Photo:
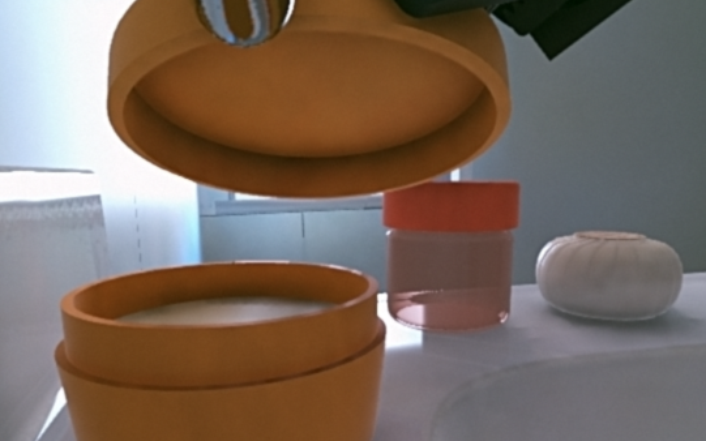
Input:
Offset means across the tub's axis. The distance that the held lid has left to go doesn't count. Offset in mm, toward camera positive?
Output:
15.0 mm

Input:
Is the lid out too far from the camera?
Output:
No

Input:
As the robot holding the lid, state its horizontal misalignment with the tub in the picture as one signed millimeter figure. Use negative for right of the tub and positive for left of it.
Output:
-18.7 mm

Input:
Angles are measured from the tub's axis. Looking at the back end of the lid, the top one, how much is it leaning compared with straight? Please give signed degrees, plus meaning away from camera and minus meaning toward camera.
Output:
+21°

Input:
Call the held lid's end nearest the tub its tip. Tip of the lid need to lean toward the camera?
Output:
No
